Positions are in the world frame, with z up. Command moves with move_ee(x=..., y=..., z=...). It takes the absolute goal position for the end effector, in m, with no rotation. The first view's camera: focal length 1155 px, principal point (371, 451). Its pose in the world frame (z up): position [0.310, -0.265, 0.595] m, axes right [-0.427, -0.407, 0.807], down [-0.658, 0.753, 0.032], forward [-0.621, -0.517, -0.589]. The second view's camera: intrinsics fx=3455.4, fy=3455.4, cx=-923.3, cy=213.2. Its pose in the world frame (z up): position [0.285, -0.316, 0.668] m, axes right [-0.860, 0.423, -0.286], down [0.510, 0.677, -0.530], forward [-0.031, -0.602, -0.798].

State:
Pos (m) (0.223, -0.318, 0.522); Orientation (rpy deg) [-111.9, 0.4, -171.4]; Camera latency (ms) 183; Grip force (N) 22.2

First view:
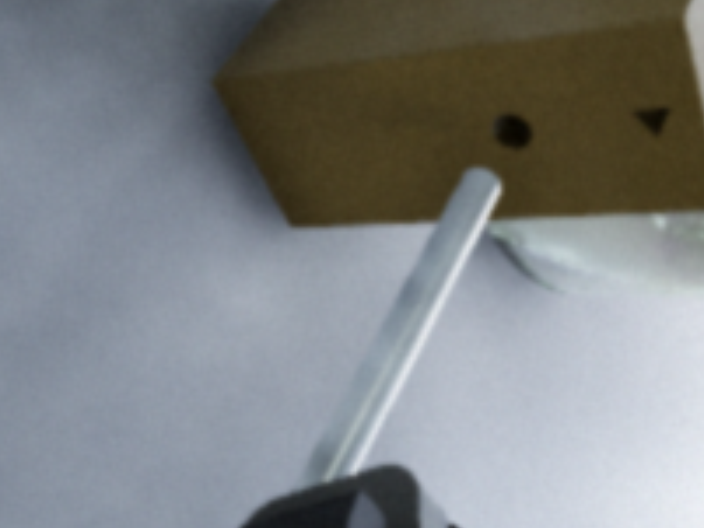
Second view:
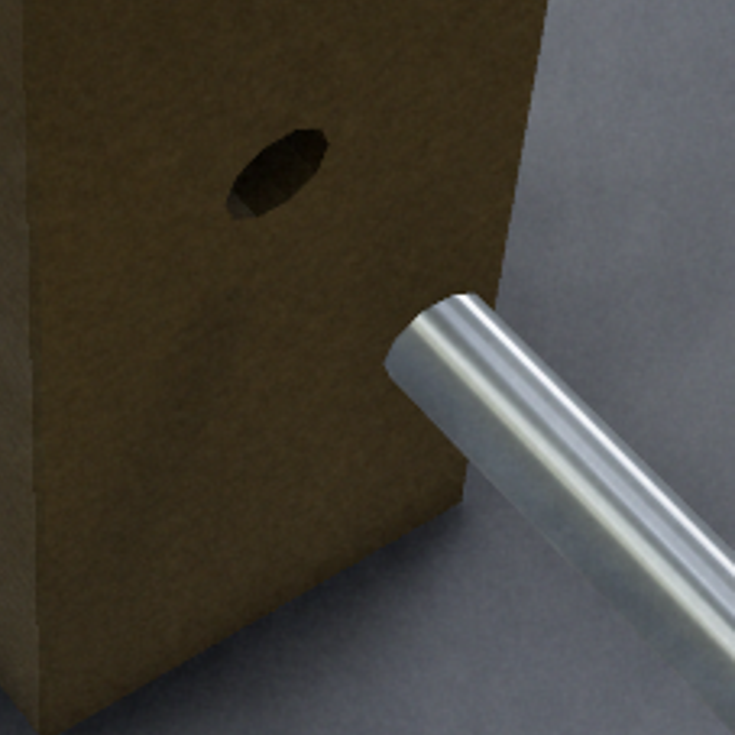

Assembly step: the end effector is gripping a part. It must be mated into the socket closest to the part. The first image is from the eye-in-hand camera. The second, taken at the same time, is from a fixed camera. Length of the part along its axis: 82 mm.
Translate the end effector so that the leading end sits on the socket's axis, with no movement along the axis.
move_ee(x=0.223, y=-0.318, z=0.522)
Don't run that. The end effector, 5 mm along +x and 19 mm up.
move_ee(x=0.228, y=-0.318, z=0.541)
